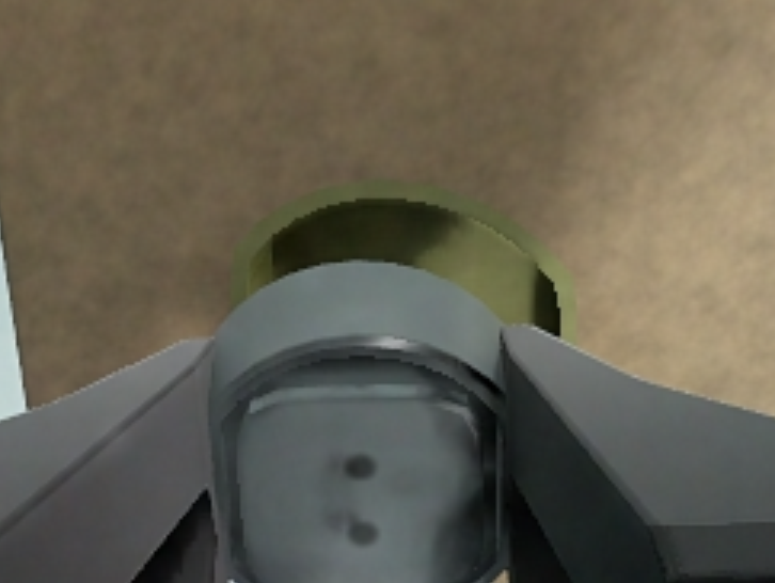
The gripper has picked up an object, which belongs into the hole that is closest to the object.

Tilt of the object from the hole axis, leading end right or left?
left
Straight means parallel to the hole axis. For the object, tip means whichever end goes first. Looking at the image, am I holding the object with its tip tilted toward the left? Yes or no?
Yes
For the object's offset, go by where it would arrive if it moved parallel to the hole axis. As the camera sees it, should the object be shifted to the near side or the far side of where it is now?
the far side
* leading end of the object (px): (362, 401)
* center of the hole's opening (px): (401, 358)
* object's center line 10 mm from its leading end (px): (362, 472)
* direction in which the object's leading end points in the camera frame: [0.02, -0.56, 0.83]
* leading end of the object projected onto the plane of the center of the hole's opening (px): (401, 310)
